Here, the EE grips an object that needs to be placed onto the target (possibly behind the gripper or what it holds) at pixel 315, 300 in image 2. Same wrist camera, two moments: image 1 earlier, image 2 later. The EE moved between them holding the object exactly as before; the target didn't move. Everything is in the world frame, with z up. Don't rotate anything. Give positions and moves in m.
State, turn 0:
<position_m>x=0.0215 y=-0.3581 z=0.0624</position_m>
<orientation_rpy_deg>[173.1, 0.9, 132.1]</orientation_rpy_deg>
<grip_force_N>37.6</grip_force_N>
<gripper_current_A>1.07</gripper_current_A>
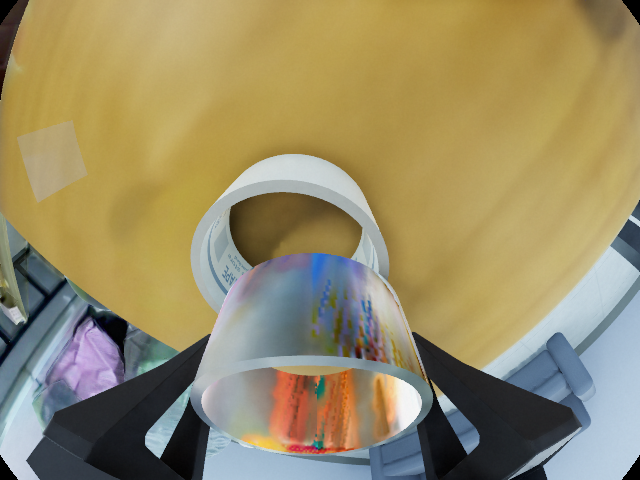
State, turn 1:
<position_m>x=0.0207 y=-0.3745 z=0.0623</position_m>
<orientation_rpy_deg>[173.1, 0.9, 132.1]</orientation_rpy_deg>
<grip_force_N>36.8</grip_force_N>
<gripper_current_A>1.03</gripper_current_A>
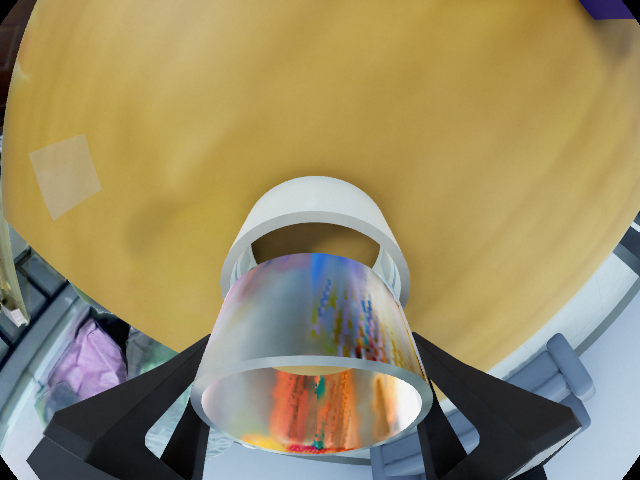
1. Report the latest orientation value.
[173.1, 0.9, 132.1]
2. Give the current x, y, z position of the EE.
x=0.0207 y=-0.3745 z=0.0623
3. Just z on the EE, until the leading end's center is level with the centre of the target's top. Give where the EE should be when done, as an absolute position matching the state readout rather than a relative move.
x=0.0207 y=-0.3745 z=0.0576
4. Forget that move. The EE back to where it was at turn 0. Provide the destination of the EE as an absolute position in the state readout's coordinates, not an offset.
x=0.0215 y=-0.3581 z=0.0624
